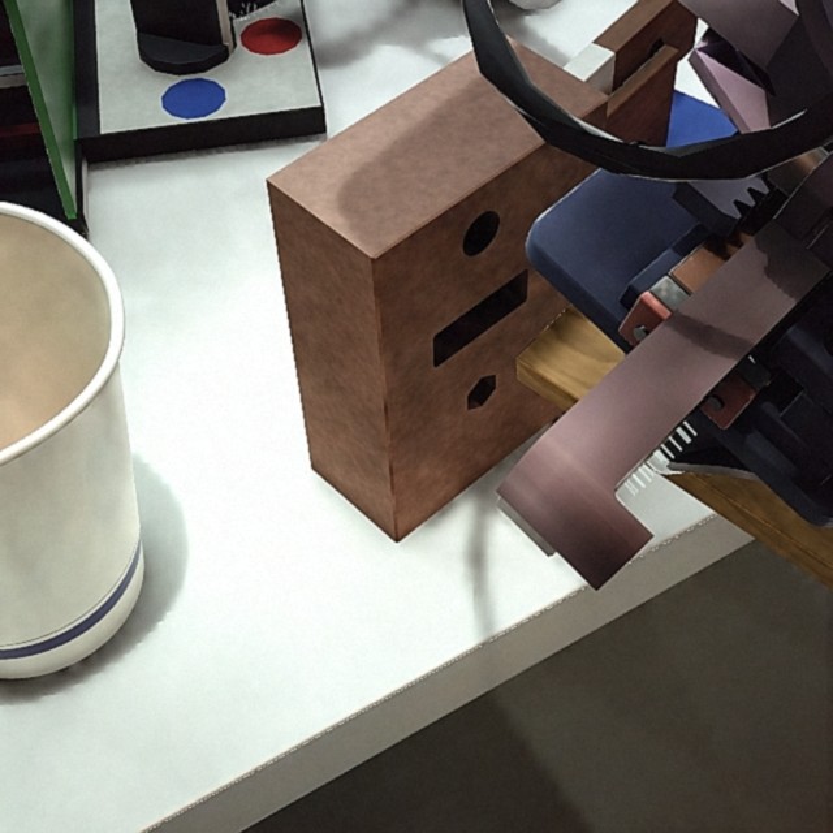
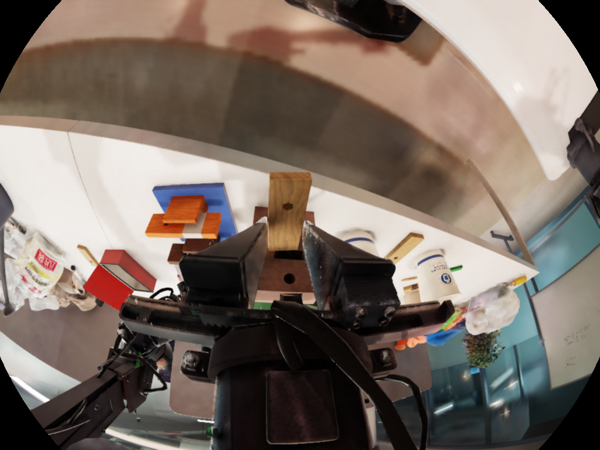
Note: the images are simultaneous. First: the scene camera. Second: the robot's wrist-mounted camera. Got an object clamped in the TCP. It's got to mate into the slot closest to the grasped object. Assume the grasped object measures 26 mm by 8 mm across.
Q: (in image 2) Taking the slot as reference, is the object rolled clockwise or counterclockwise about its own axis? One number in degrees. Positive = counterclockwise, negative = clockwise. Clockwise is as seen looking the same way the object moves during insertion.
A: 5
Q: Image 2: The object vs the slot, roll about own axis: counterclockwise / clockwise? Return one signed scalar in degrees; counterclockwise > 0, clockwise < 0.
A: 5
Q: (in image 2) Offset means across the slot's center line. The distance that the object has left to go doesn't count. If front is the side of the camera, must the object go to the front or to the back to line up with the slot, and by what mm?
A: To the back, 3 mm.
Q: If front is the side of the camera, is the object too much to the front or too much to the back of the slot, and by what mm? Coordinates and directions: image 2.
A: Too much to the front, 3 mm.
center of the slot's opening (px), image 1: x=481, y=317
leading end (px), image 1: x=554, y=329
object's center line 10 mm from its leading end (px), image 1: x=592, y=353
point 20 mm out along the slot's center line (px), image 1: x=549, y=368
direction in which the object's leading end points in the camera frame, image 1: [-0.73, -0.52, 0.44]
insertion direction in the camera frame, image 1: [-0.68, -0.55, 0.48]
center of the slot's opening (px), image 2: x=289, y=254
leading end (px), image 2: x=282, y=247
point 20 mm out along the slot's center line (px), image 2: x=292, y=242
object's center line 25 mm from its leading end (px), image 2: x=284, y=229
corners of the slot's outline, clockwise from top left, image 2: x=274, y=248, x=303, y=250, x=304, y=260, x=274, y=258
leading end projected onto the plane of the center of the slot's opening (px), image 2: x=280, y=255
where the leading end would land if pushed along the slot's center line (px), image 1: x=507, y=295
